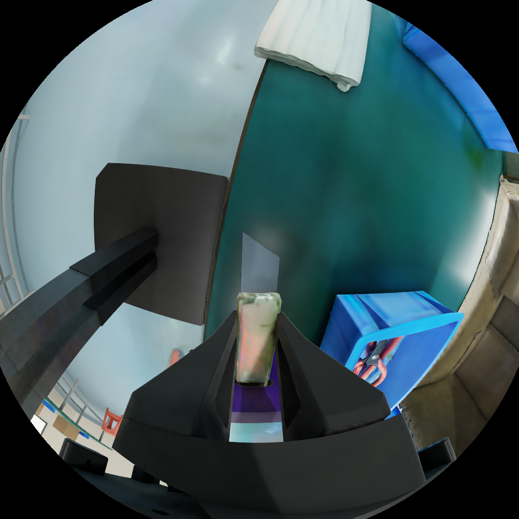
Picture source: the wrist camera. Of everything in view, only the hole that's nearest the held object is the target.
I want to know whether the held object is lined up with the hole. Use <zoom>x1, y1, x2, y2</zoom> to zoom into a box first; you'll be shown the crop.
<zoom>170, 280, 300, 410</zoom>
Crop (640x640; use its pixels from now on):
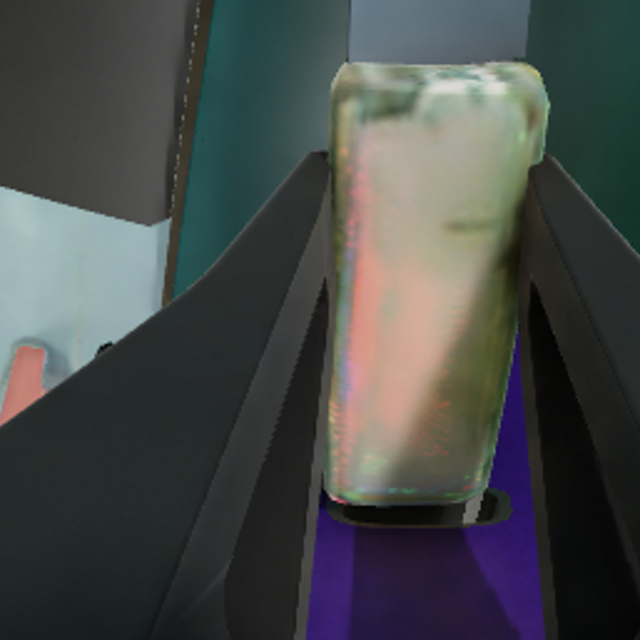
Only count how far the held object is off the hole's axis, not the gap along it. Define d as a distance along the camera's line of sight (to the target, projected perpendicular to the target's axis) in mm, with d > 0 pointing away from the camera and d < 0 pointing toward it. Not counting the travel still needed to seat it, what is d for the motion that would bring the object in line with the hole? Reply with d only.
1.8
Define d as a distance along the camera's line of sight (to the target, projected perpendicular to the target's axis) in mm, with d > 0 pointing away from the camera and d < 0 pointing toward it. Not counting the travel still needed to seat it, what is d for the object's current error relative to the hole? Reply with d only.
-1.8
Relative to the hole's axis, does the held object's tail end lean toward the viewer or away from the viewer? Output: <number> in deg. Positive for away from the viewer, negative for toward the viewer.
+1
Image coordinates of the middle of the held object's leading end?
x=404, y=493
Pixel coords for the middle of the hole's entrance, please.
x=420, y=506
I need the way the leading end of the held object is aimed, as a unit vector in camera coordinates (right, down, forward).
[-0.07, 0.94, 0.34]
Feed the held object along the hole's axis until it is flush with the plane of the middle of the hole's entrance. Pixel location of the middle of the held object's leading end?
x=401, y=513
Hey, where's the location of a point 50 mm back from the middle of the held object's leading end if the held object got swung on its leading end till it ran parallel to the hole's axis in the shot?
x=435, y=270
